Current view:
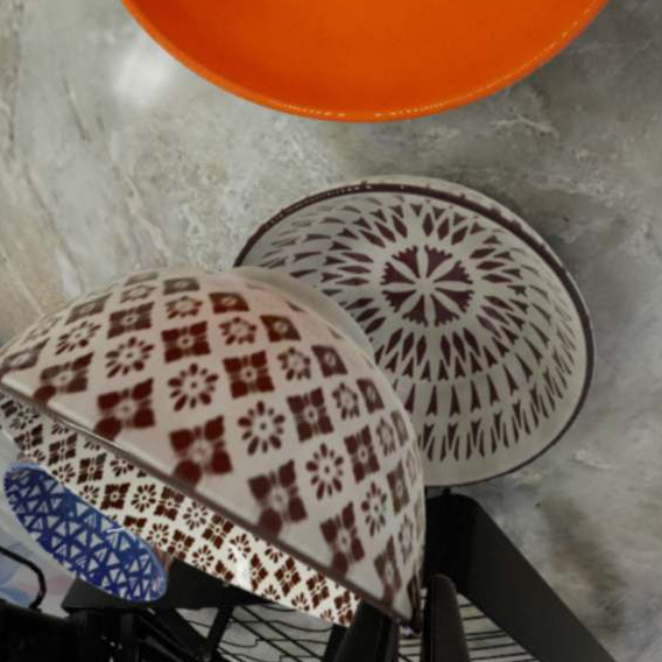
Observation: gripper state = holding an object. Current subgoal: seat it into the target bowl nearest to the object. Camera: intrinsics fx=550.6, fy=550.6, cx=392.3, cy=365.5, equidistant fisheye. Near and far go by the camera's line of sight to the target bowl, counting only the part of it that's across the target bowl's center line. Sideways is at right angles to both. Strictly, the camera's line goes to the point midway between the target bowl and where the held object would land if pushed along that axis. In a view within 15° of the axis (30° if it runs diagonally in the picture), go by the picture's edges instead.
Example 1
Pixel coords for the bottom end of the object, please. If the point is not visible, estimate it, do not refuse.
(289, 333)
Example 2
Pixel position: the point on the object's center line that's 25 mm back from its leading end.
(246, 407)
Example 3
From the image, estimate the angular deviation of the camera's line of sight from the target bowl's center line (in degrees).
41
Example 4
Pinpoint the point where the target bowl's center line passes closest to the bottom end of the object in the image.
(389, 395)
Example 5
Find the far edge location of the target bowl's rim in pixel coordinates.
(344, 465)
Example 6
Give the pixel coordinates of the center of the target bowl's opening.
(398, 366)
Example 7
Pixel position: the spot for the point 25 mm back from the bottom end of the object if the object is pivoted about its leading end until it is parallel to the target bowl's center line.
(254, 394)
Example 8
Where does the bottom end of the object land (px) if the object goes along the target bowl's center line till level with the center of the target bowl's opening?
(304, 307)
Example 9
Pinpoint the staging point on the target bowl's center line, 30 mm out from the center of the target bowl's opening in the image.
(375, 439)
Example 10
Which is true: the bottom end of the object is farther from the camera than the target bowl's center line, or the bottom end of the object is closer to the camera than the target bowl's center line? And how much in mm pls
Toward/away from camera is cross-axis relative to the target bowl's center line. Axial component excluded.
6.2 mm closer
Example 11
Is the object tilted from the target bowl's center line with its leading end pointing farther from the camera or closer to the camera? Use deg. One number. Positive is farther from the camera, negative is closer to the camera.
-18
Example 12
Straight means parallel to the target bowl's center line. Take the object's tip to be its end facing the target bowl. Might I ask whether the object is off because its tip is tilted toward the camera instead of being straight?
Yes
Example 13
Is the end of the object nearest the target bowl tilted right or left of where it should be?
right
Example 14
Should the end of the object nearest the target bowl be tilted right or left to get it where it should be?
left
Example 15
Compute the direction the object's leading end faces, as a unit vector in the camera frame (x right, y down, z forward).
[0.35, -0.78, 0.53]
